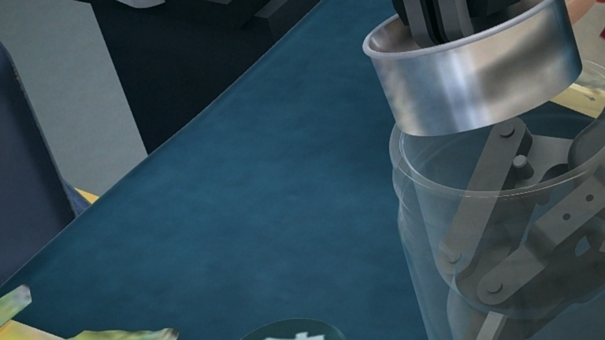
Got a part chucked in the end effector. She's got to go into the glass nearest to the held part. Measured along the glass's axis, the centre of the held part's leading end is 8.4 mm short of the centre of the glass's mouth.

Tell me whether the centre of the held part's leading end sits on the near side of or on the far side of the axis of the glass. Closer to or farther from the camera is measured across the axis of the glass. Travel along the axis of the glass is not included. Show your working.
Leading end at (488, 94), glass at (509, 122)
Gap along the axis ≈ 8.4 mm
Pushed straight in, it lands at (494, 121)
Its miss has a component of 3.6 px to the far side
Scale that way ≈ 2.29 px/mm
Offset = 3.6 / 2.29 = 1.6 mm
Final answer: Far side
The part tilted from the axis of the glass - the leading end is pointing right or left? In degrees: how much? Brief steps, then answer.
Leading end at (488, 94)
10 mm back along its center line: (476, 57)
If it were straight, that would be at (481, 60)
The difference has a component of 4.1 px left
At about 4.14 px/mm, that's 4.1 / 4.14 = 1.0 mm
Its top leans asin(1.0 / 10) = 6° that way, so its leading end points right
Final answer: Right, 6 degrees
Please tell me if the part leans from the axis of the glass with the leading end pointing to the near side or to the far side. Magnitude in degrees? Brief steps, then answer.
If it were straight, the part would be seen about 56° from end-on
It's seen about 73° from end-on
Its top leans 73 - 56 = 17° to the far side, so its leading end points to the near side
Final answer: Near side, 17 degrees
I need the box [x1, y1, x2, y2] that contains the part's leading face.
[397, 54, 582, 136]
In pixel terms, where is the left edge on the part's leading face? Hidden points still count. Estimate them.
(397, 123)
